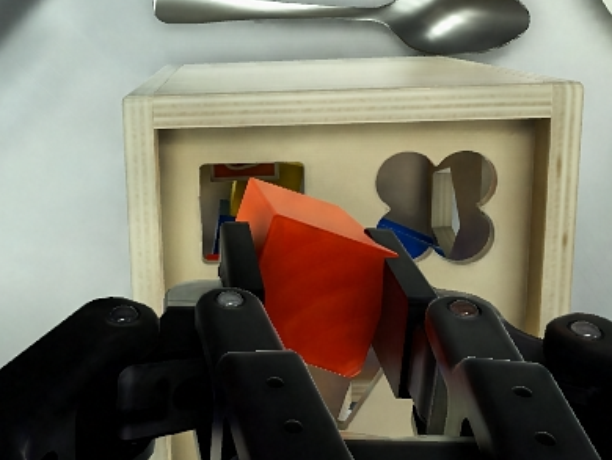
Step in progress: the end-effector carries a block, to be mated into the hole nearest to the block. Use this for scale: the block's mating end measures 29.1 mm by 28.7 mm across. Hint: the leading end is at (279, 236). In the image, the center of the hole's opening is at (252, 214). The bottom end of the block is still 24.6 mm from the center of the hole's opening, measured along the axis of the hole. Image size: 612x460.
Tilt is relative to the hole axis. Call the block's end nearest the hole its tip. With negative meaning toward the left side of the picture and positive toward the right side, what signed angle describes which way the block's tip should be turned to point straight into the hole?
+4.2°
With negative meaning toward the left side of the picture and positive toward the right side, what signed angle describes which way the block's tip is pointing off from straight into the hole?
-4.2°
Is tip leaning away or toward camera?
away
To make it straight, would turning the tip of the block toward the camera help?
Yes
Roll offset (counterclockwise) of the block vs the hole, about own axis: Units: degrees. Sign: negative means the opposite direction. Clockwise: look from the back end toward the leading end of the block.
-19.7
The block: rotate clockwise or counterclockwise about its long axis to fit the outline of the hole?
counterclockwise
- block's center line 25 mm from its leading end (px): (292, 257)
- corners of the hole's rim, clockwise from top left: (198, 164), (304, 161), (305, 263), (202, 264)
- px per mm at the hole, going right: 3.0
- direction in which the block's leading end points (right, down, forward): [0.00, -0.08, 1.00]
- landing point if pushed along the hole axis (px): (274, 214)
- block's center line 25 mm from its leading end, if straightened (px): (286, 266)
